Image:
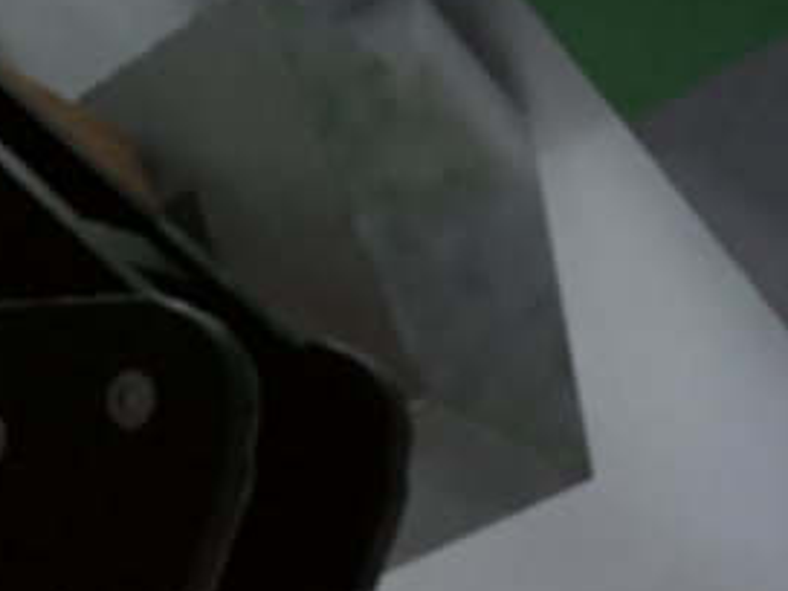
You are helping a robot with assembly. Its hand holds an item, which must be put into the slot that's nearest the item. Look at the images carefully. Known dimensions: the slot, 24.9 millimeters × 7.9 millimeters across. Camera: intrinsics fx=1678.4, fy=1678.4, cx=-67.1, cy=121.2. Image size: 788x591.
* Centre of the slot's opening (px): [195, 290]
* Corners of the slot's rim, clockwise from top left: [141, 217], [193, 184], [255, 370], [197, 402]
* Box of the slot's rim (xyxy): [141, 184, 255, 402]
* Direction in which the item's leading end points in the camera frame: [0.67, 0.32, 0.67]
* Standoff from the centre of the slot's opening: 1.2 mm
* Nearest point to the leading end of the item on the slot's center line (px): [189, 287]
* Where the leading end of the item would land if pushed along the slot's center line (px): [142, 221]

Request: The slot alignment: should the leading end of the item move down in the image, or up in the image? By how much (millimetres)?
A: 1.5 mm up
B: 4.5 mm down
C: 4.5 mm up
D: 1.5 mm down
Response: B

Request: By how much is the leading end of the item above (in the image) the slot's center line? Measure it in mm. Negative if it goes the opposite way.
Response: 4.5

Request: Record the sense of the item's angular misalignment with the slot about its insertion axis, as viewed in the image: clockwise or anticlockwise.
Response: anticlockwise

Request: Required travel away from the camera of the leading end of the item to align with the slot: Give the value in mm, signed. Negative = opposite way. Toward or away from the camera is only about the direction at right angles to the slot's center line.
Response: -11.7

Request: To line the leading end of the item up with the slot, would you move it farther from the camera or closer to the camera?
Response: Closer
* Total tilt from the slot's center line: 1 degree
